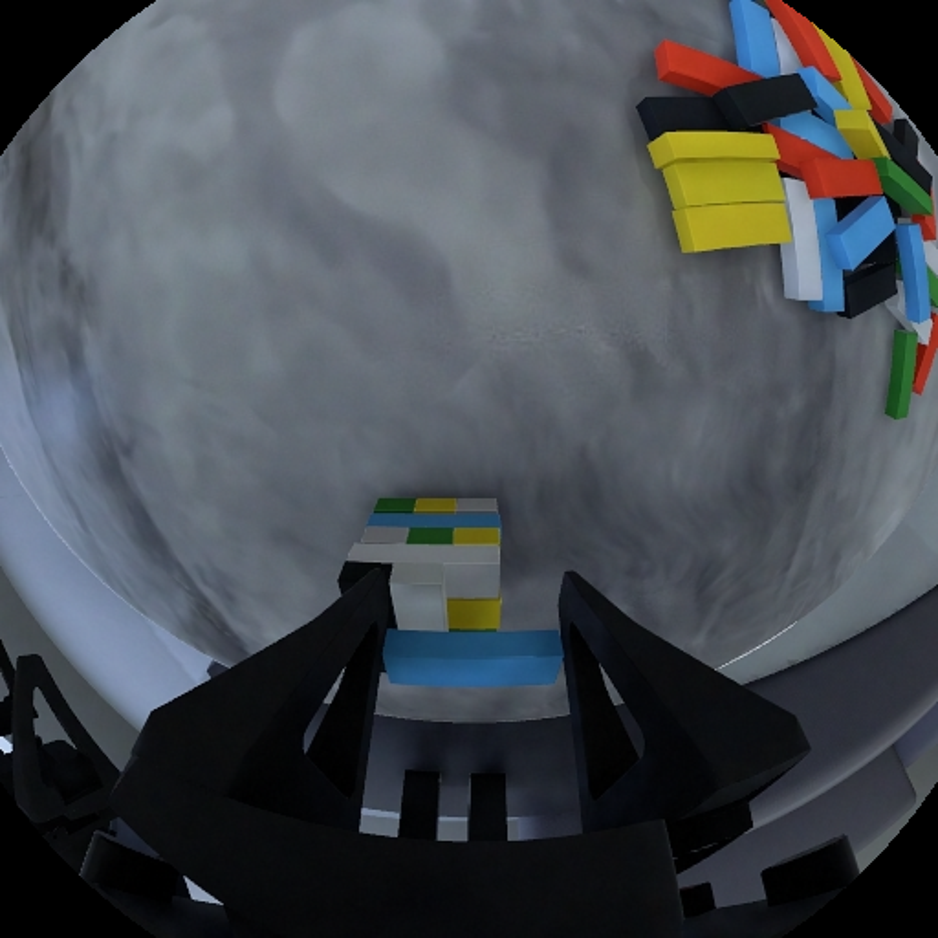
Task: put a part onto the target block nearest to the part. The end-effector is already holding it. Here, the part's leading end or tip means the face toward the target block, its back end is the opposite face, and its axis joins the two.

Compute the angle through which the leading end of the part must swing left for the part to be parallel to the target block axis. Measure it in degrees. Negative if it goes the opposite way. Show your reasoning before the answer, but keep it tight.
Leading end at (472, 647)
10 mm back along its center line: (472, 673)
If it were straight, that would be at (472, 673)
The difference has a component of 0.4 px right
At about 3.46 px/mm, that's 0.4 / 3.46 = 0.1 mm
Its back end leans asin(0.1 / 10) = 1° that way, so its leading end points left
Answer: -1
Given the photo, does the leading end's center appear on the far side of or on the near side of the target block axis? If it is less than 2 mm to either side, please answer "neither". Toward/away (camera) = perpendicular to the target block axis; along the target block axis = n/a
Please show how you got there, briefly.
Leading end at (472, 647), target block at (474, 615)
Gap along the axis ≈ 20.5 mm
Pushed straight on, it lands at (473, 600)
Its miss has a component of 15.4 px to the near side
Scale that way ≈ 1.89 px/mm
Offset = 15.4 / 1.89 = 8.1 mm
Answer: near side
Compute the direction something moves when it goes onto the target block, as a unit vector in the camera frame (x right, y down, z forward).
[0.02, -0.45, 0.89]
